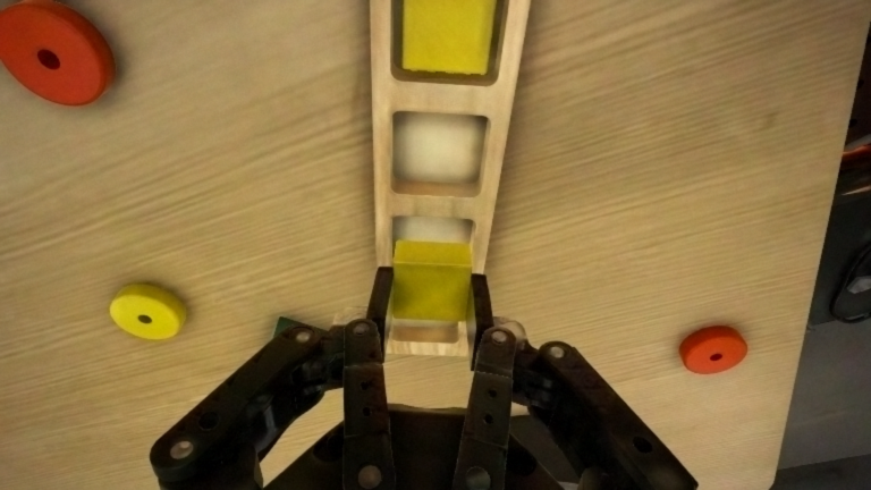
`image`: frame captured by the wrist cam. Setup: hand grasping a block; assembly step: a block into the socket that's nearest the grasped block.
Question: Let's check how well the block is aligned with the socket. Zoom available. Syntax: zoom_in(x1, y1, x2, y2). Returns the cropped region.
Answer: zoom_in(360, 150, 530, 320)
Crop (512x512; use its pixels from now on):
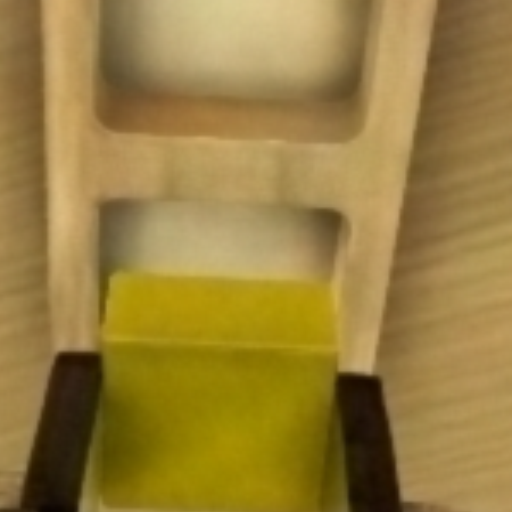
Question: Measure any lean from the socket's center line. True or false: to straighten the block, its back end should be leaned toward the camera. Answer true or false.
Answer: false
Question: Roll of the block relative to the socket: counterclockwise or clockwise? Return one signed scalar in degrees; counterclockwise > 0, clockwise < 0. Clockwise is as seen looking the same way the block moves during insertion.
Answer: 1
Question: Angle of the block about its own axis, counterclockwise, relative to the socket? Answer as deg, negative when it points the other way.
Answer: 1
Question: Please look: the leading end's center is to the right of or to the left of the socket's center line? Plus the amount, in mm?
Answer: Right, 0.1 mm
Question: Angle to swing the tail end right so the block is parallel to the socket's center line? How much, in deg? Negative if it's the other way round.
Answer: 1
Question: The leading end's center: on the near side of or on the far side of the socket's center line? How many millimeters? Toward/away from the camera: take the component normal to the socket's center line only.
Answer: Near side, 5.2 mm
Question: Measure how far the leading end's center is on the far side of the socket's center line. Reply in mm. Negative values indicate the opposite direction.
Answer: -5.2
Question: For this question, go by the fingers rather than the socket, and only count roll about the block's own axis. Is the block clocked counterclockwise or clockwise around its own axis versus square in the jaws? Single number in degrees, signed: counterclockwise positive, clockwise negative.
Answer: 1
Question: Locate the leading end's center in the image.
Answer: [217, 361]
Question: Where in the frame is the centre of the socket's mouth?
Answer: [216, 301]
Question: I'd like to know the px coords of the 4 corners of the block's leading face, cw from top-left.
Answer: [110, 268], [334, 279], [316, 445], [109, 436]
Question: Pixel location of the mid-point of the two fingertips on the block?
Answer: [215, 415]
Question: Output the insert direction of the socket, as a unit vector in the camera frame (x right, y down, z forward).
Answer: [-0.01, -0.64, 0.77]
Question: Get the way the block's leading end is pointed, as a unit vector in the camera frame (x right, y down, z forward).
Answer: [0.01, -0.57, 0.82]
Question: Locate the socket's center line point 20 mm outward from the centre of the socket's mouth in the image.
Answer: [216, 389]
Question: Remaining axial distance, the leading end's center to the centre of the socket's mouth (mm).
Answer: 19.5 mm
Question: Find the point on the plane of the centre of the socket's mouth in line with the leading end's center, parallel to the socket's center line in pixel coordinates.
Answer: [217, 276]
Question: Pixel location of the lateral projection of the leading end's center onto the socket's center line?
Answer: [216, 386]
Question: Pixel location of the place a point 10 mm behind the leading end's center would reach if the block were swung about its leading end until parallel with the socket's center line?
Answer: [217, 408]
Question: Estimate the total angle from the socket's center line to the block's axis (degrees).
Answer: 6°
